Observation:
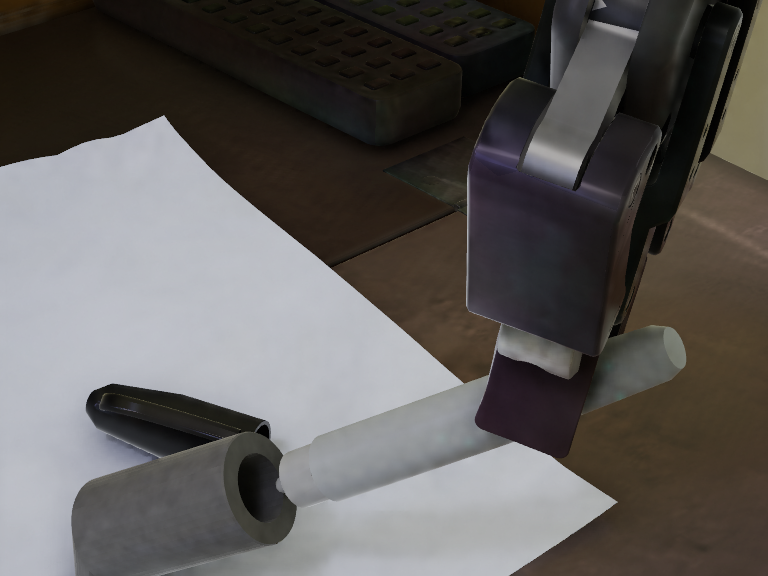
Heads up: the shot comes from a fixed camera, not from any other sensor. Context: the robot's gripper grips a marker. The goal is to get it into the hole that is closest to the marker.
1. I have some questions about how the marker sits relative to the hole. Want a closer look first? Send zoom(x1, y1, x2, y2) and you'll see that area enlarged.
zoom(130, 236, 470, 576)
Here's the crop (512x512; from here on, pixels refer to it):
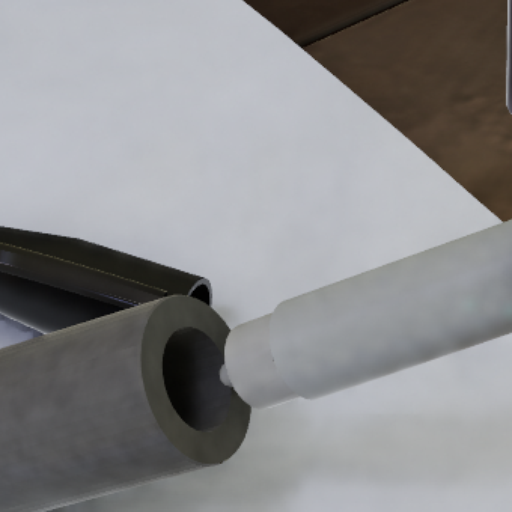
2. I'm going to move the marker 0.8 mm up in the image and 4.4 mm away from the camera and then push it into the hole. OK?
No. That move goes the wrong way. Swing the marker's tail end 2° down in the image, pivoting on its leading end. Shift the marker 0.8 mm up in the image and 4.4 mm towards the camera. Then slide it straight in.
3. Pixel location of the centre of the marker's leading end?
(222,377)
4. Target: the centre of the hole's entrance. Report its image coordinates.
(197,379)
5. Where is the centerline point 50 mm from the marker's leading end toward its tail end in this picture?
(478,289)
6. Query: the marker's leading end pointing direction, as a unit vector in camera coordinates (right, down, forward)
[-0.78, 0.32, 0.53]
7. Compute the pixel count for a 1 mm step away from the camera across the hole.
3.9
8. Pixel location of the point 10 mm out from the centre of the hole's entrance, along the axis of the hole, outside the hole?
(247,364)
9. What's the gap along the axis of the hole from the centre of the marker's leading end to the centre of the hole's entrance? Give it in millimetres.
1.5 mm
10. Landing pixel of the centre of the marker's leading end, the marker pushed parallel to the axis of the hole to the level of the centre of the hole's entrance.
(215,379)
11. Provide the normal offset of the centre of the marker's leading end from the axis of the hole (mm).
4.5 mm
